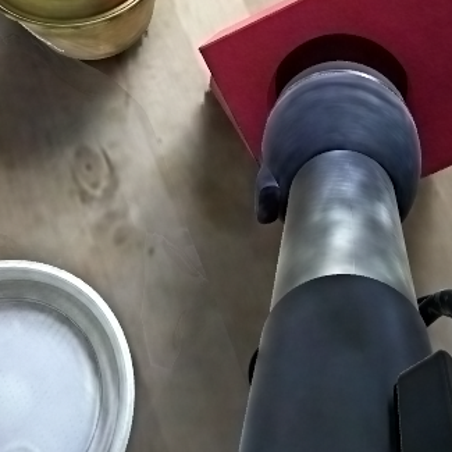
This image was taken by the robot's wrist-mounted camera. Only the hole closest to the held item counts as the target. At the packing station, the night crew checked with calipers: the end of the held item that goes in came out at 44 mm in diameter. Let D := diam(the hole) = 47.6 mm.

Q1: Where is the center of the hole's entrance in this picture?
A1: (340, 106)
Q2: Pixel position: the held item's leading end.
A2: (340, 127)
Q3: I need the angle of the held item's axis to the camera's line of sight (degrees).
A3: 21°
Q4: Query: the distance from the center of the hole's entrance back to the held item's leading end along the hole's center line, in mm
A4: 9.5 mm
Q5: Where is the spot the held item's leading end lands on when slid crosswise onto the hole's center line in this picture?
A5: (340, 115)
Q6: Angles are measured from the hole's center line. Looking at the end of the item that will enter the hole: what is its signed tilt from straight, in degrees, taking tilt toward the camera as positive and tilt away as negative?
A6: 2°
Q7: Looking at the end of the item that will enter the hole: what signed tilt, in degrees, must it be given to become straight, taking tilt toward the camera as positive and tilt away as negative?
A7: -2°
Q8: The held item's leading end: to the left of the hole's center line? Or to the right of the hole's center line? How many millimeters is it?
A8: right, 0.2 mm
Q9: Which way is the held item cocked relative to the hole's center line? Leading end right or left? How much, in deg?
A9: left, 1°
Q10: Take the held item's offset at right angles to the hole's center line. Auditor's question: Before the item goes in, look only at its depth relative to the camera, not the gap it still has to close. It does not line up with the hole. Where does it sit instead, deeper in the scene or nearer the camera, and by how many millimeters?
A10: Deeper in the scene, 3.5 mm
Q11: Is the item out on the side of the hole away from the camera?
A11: Yes
